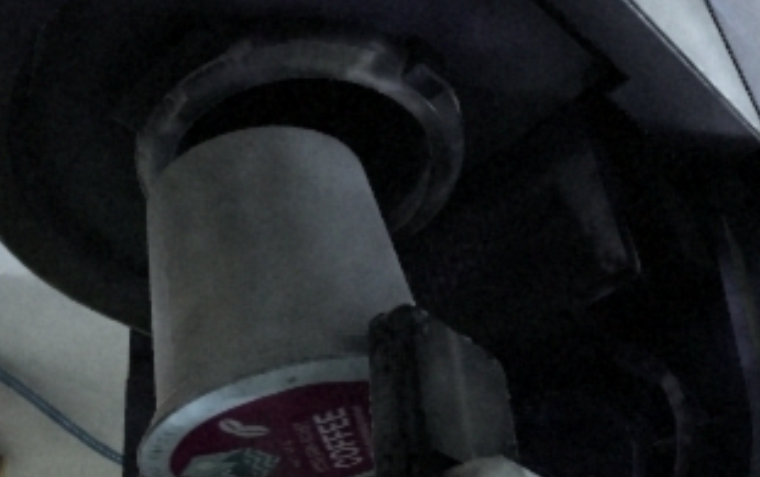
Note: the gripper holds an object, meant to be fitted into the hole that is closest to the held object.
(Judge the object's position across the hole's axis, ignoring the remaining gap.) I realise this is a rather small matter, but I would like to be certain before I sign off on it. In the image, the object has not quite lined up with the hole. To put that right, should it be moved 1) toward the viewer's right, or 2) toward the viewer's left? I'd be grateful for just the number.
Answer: 1
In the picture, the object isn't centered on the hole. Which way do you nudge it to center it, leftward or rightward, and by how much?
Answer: Rightward, 8 mm
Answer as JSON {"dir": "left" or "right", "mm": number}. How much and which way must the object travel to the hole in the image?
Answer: {"dir": "right", "mm": 8}
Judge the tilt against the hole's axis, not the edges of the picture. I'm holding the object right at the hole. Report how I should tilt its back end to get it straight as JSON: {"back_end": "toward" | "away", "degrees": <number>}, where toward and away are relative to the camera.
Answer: {"back_end": "toward", "degrees": 7}
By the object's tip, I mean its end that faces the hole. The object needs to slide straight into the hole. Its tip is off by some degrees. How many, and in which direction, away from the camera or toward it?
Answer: 7 degrees, toward the camera.
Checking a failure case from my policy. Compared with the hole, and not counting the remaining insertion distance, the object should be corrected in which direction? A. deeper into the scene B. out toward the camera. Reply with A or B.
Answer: A
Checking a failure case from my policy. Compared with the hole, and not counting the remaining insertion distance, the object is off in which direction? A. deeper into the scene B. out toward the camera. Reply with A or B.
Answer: B
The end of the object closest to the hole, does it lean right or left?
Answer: It leans left.
